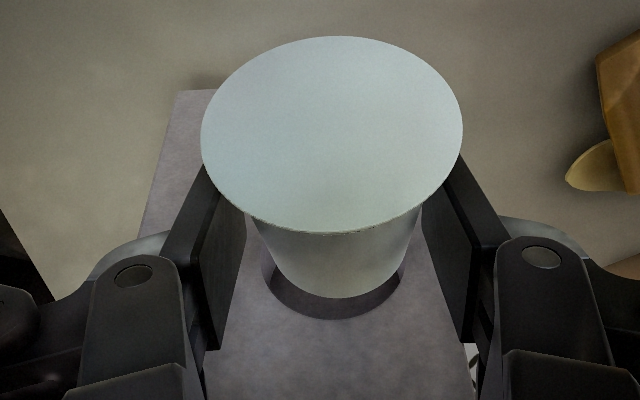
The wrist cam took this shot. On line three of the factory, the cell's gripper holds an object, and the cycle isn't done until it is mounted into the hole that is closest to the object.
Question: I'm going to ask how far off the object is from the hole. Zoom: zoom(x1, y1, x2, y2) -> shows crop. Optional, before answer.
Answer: zoom(170, 20, 550, 400)
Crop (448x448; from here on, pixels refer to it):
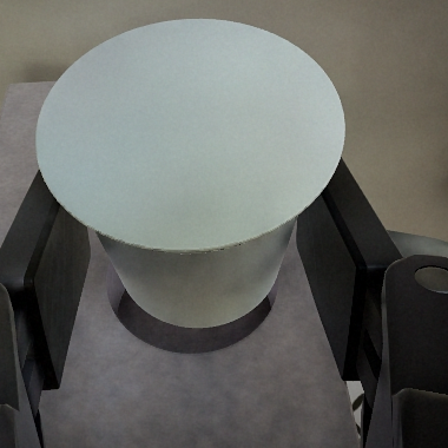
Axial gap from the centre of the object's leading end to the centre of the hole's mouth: 8.7 mm
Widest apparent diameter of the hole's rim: 172 px
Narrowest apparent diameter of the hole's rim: 145 px
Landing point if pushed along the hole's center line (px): (199, 273)
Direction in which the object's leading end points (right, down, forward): [0.07, 0.56, 0.83]

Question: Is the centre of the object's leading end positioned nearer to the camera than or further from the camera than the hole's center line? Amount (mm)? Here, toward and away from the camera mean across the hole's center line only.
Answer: 0.1 mm further

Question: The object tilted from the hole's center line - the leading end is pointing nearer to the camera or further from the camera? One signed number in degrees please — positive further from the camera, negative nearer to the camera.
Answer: 5.8
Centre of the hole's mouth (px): (191, 273)
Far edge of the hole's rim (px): (188, 208)
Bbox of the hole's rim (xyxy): [106, 208, 278, 353]

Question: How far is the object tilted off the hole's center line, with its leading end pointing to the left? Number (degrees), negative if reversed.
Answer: -1.3

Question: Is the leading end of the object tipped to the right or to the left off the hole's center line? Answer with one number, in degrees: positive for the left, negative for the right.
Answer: -1.3
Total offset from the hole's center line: 1.8 mm
